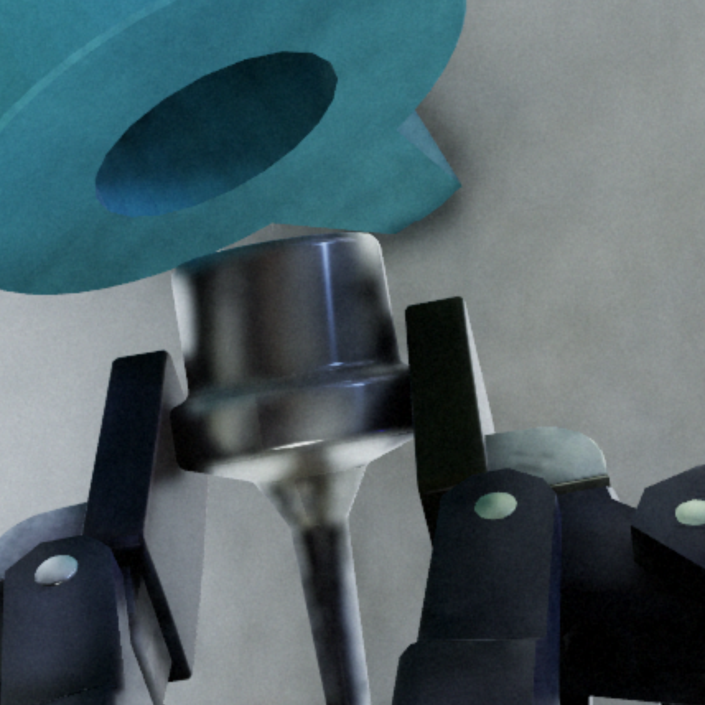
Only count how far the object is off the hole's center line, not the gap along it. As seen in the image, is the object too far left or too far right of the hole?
Too far left
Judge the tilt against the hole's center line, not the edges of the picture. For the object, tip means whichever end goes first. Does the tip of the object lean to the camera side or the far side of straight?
It leans to the camera side, by 13°.
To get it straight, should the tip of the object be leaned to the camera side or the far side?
Lean it 13° to the far side.
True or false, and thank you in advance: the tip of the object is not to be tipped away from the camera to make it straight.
False
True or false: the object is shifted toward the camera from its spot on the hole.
True
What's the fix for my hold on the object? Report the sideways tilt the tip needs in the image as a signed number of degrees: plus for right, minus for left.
-20°
